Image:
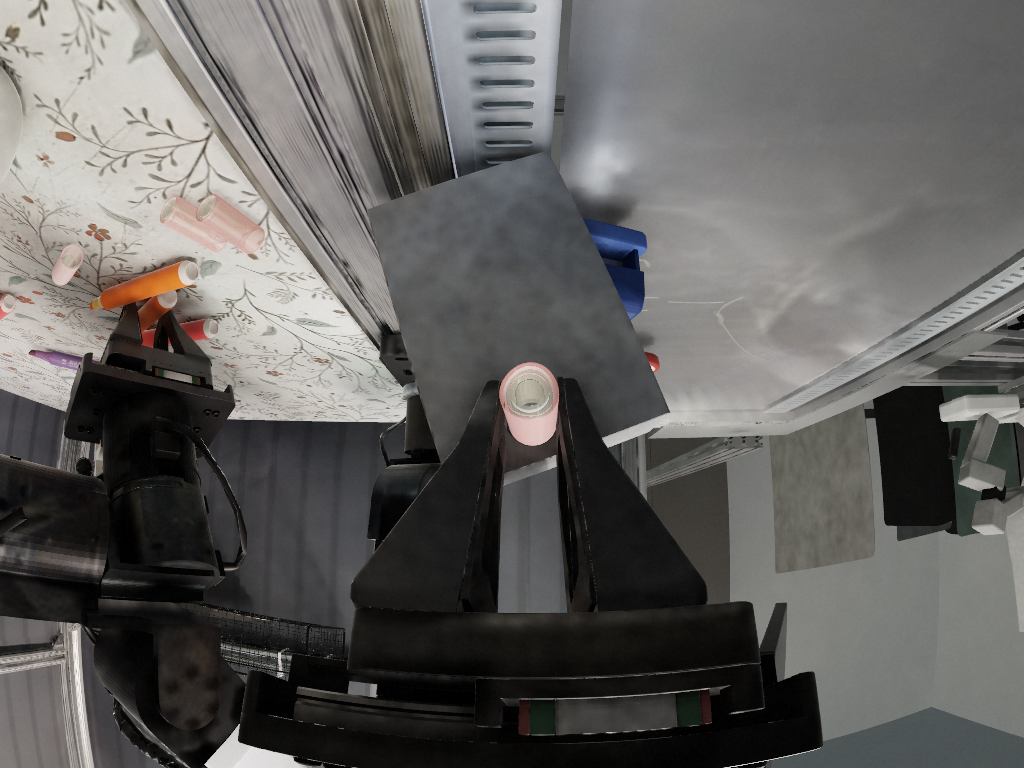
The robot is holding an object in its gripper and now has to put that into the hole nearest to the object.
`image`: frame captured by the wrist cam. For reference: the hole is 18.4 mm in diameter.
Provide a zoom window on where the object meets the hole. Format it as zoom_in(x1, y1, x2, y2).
zoom_in(490, 350, 620, 480)
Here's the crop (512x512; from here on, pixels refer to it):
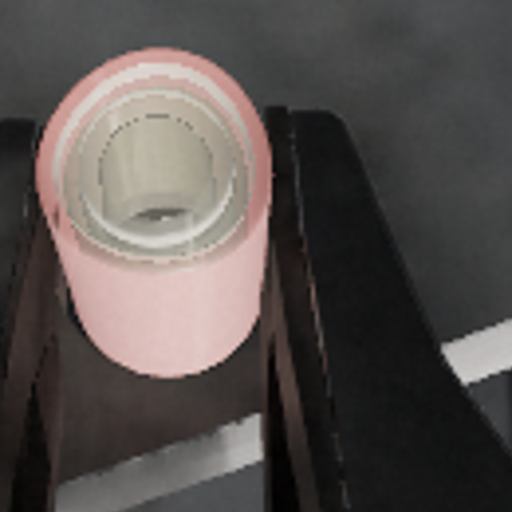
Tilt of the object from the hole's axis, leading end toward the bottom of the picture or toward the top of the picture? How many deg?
down, 1 deg
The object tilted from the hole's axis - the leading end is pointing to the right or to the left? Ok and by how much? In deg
right, 1 deg
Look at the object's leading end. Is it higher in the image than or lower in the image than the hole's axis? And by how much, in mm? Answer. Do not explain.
lower, 3 mm
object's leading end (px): (168, 282)
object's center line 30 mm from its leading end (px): (157, 182)
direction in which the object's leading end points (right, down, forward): [0.06, 0.28, 0.96]
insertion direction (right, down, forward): [0.05, 0.26, 0.96]
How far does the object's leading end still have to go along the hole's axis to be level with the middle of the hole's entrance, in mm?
Unclear when looking along the axis: about 0 to 8 mm. A look from the side would help.
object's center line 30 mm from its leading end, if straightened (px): (162, 193)
